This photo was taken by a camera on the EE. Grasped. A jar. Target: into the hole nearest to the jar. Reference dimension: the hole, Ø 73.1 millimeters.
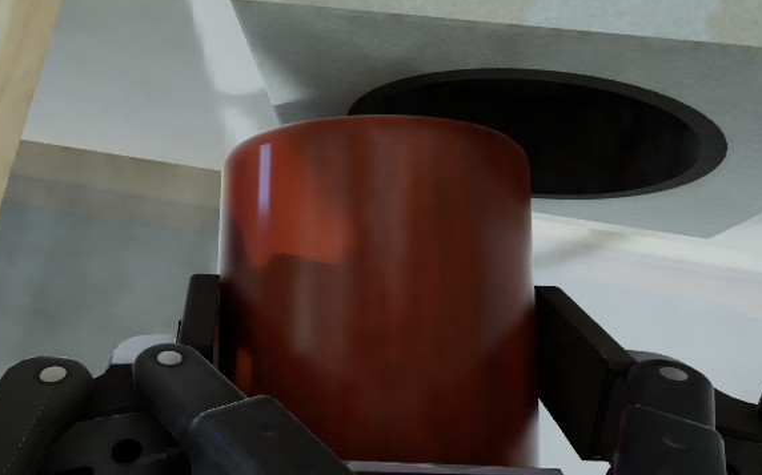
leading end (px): (369, 156)
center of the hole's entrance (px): (517, 146)
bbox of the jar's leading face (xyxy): [229, 110, 519, 186]
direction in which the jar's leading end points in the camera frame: [0.04, -0.98, 0.17]
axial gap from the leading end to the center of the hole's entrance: 8.1 mm
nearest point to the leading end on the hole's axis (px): (512, 179)
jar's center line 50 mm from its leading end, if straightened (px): (330, 359)

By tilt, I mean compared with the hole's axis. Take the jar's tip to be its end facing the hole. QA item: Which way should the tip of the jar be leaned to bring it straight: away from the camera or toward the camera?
The tip should be leaned 3.8° away from the camera.

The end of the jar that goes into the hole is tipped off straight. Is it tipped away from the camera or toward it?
toward

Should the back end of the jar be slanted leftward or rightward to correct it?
It should be slanted leftward.
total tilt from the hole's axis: 10.7°
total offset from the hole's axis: 33.5 mm
